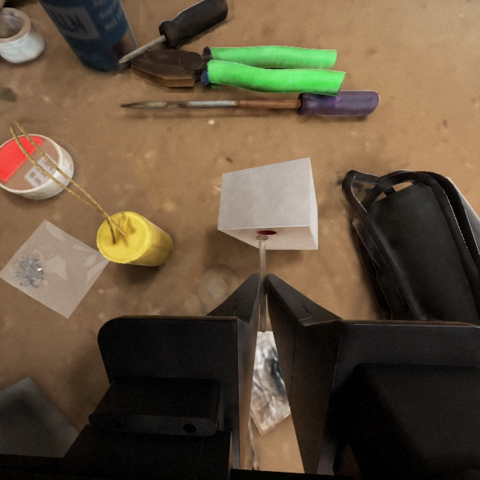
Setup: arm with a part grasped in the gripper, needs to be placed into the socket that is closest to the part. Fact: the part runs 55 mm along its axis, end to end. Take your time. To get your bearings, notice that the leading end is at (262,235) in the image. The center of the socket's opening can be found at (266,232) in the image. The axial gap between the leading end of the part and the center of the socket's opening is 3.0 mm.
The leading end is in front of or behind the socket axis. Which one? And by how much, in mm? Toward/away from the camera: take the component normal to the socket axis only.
Can't tell exactly from this view: probably between 14 mm in front and 2 mm in front. I'd look again from closer, or from another side.
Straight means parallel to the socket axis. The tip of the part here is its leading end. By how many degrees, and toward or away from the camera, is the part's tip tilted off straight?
11 degrees, toward the camera.
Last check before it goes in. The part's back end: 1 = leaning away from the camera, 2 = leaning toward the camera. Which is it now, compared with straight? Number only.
1
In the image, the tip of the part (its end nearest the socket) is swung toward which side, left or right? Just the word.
left
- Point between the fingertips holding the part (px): (261,282)
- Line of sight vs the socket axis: 77 degrees
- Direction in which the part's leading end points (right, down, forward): [-0.01, -1.00, 0.00]
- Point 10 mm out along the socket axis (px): (266,249)
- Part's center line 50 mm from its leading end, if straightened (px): (257,328)
